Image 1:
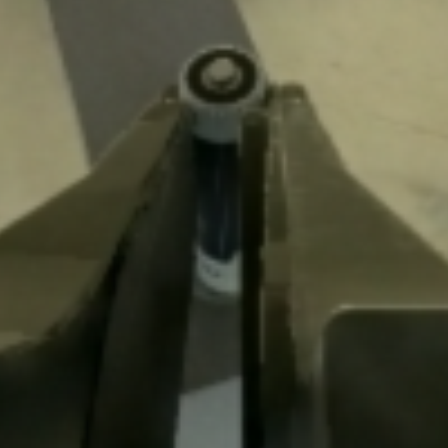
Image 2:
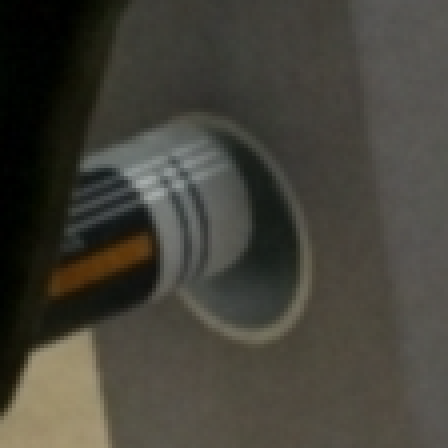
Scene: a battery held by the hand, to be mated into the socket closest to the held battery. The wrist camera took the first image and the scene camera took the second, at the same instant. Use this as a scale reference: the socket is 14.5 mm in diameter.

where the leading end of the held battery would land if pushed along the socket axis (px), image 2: (217, 187)
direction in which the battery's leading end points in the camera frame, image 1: [-0.01, 0.72, 0.69]
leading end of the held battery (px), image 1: (233, 263)
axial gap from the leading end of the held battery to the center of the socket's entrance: 0.001 m
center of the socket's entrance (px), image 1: (227, 252)

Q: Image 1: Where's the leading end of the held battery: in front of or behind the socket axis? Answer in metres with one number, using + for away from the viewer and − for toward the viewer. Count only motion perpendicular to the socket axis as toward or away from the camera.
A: -0.003
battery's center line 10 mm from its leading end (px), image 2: (93, 240)
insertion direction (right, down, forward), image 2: [0.69, -0.32, 0.65]

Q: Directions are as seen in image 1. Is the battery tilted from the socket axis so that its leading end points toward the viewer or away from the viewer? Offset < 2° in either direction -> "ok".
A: ok

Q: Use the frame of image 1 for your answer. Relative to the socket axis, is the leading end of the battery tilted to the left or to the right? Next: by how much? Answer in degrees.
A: 0°
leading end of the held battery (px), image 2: (202, 194)
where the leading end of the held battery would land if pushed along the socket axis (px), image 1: (233, 268)
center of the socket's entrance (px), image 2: (225, 228)
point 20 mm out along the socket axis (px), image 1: (221, 173)
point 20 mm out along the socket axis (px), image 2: (5, 323)
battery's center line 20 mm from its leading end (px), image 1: (228, 183)
